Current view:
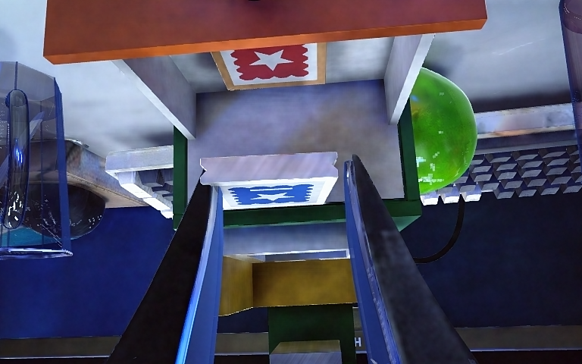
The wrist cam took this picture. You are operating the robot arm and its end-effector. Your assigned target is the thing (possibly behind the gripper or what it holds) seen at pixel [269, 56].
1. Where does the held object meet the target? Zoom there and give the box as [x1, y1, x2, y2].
[90, 0, 410, 320]
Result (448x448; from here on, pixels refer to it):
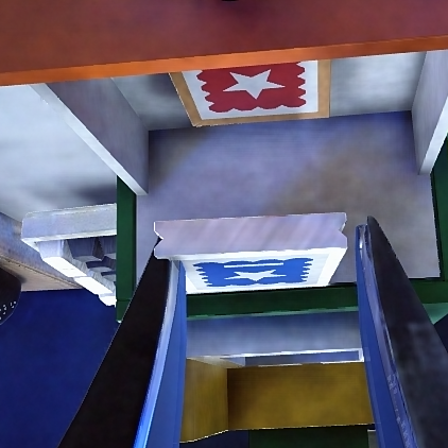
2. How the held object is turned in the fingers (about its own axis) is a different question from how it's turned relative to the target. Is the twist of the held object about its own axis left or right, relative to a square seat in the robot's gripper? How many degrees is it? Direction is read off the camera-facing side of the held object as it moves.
right, 1°
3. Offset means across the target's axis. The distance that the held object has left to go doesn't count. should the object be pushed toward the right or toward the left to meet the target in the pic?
toward the right
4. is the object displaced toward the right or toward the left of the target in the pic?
toward the left
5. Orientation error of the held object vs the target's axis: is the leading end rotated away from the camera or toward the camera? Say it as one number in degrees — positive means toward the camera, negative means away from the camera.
1
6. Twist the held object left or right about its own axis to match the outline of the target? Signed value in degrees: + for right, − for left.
-3
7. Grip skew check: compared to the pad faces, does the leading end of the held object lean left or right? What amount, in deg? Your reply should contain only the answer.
0°
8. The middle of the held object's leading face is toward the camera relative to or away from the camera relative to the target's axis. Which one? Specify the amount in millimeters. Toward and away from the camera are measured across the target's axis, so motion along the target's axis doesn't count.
away, 4.7 mm
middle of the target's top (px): (250, 79)
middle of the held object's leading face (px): (253, 243)
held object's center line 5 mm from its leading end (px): (254, 268)
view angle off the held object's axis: 78°
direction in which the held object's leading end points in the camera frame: [-0.05, -0.98, 0.20]
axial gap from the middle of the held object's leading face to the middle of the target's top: 32.2 mm
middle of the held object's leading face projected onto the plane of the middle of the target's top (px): (247, 90)
